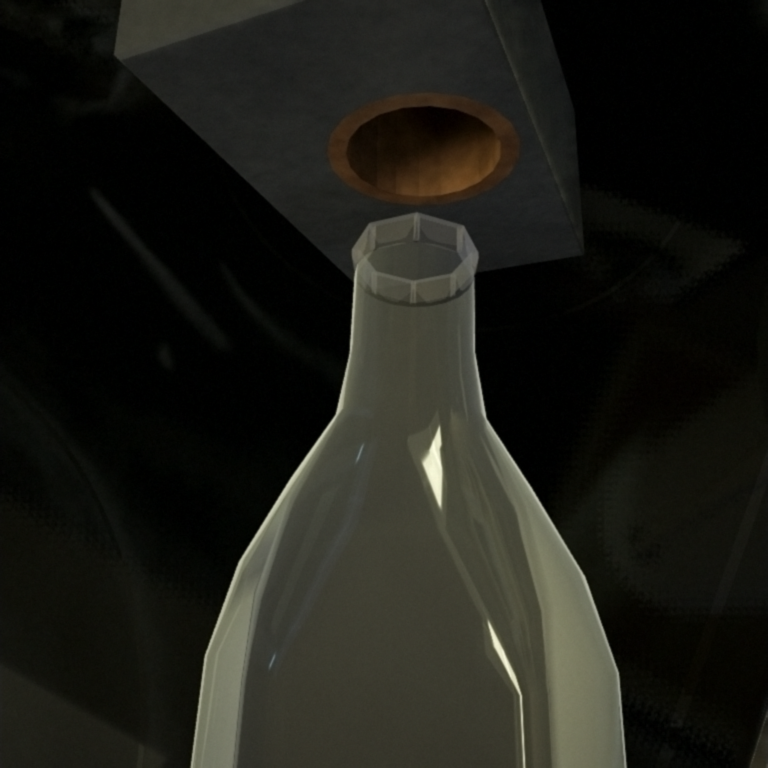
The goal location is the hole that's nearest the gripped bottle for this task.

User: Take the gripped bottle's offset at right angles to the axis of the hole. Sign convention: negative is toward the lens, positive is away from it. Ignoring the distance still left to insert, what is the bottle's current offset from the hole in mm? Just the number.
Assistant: 10
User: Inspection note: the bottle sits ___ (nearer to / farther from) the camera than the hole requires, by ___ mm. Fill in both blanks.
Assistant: Farther from, 10 mm
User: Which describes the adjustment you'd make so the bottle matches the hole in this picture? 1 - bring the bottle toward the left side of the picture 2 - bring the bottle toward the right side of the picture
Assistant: 2
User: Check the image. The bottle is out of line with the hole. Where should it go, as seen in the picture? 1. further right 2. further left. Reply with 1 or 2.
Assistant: 1
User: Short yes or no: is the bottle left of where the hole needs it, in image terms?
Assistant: Yes
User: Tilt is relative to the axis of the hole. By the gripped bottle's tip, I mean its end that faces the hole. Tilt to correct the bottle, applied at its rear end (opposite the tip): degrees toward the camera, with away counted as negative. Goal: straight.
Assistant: -7°
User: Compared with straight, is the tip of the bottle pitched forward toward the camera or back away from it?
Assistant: The tip is pitched back away from the camera.
